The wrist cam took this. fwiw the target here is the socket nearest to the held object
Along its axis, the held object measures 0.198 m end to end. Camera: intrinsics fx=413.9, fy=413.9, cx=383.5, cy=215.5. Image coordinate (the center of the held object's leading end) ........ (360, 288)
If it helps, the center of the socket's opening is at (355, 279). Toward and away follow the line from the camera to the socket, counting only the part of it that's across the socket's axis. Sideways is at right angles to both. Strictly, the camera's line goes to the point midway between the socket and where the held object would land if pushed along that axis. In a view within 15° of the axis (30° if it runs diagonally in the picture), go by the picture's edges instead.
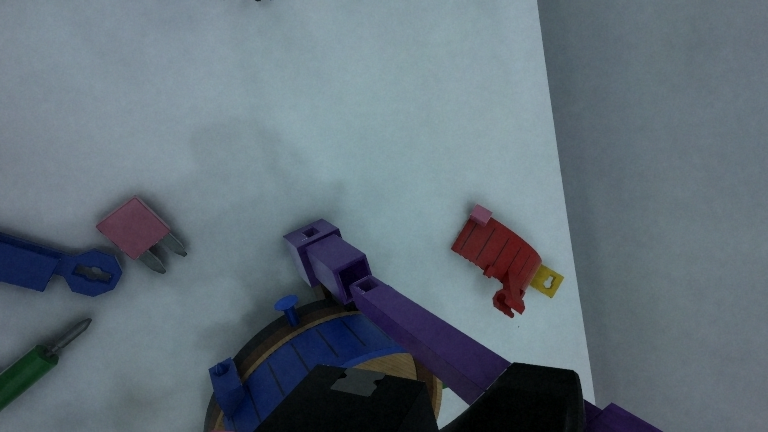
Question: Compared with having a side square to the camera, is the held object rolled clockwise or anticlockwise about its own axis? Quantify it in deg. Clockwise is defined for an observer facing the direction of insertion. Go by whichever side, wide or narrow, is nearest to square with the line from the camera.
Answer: 30° clockwise
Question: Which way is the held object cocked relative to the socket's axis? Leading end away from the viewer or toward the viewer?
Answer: away
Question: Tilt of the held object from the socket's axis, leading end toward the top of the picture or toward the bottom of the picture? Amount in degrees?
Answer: 1° down
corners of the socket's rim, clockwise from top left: (337, 272), (363, 258), (372, 286), (346, 300)
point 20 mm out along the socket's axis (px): (369, 290)
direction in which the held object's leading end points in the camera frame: [-0.44, -0.13, 0.89]
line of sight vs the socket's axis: 33°
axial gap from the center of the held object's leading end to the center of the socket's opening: 10.9 mm
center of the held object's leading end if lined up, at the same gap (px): (362, 285)
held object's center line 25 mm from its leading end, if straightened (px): (379, 303)
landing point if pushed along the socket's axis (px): (353, 282)
